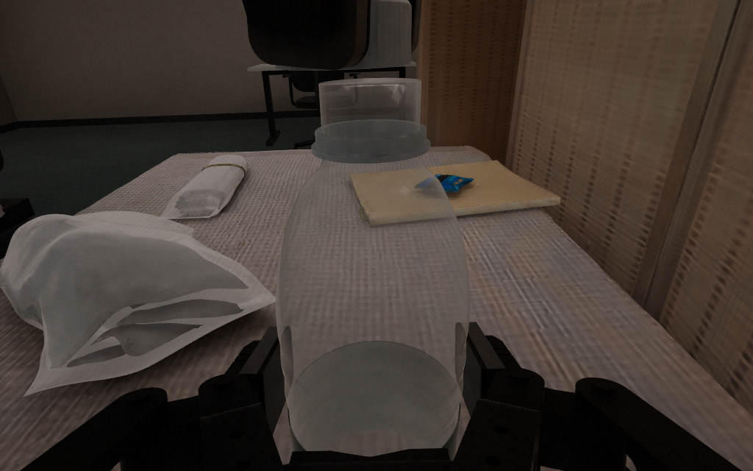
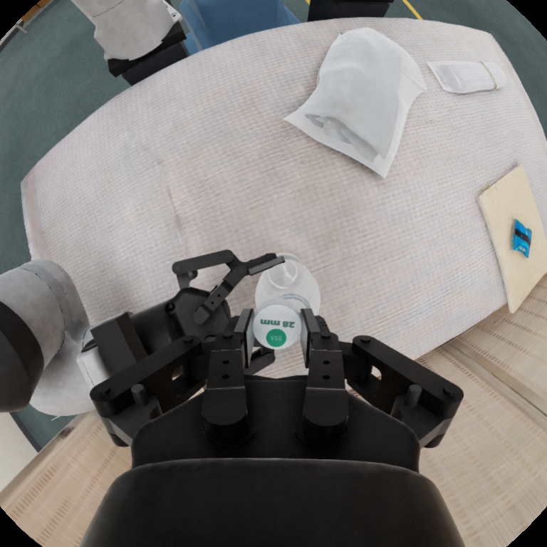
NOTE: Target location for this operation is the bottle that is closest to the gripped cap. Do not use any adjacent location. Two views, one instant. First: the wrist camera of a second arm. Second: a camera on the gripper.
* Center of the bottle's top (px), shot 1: (370, 81)
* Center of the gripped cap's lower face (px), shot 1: (344, 66)
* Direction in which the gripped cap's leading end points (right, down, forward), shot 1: [0.03, 0.91, 0.42]
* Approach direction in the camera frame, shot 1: [0.02, 0.91, 0.42]
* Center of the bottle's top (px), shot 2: (291, 322)
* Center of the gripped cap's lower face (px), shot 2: (277, 320)
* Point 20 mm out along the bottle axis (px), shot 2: (293, 333)
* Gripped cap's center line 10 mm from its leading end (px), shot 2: (277, 325)
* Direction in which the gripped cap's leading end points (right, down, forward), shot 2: [0.01, -0.14, 0.99]
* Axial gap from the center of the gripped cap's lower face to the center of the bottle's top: 4 mm
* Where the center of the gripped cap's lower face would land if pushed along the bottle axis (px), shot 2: (277, 318)
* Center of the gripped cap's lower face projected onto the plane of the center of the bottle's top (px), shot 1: (345, 85)
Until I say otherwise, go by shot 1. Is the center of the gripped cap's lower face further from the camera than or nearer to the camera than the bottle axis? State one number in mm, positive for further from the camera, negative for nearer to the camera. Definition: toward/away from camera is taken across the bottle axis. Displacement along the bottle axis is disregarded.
-8
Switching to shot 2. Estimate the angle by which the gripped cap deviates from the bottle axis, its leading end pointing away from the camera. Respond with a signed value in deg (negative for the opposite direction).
0
